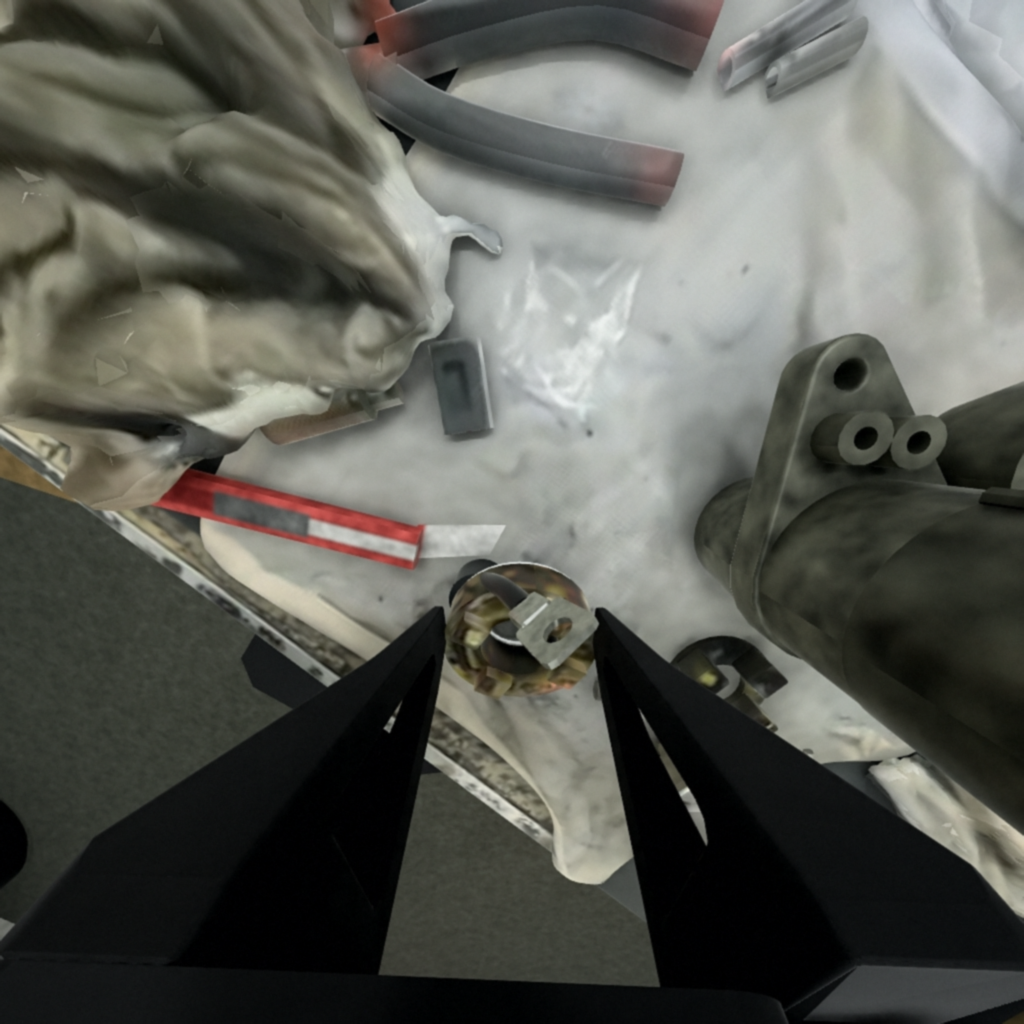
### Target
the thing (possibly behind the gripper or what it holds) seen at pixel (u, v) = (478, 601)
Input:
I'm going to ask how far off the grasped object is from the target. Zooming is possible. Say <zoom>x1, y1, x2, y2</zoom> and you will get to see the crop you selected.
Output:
<zoom>290, 490, 670, 870</zoom>
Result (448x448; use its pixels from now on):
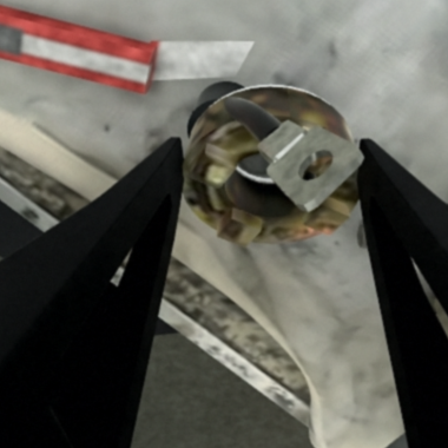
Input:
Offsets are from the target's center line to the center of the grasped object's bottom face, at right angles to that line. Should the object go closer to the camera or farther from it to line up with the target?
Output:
Farther
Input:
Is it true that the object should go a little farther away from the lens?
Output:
Yes
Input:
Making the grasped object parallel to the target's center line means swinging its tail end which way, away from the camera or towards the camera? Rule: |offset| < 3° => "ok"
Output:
Towards
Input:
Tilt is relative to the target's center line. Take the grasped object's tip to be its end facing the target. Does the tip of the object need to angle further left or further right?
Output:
Further right
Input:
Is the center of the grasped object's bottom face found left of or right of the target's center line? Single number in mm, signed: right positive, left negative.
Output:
17.9
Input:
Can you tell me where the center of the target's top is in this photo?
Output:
(221, 130)
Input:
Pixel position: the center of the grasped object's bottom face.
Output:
(271, 148)
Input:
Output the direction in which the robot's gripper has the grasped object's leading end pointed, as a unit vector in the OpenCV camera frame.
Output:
[0.01, -0.45, 0.89]
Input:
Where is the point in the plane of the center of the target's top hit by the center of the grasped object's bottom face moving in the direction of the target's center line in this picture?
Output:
(270, 125)
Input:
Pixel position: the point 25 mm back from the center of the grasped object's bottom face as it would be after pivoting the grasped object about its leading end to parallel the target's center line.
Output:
(271, 201)
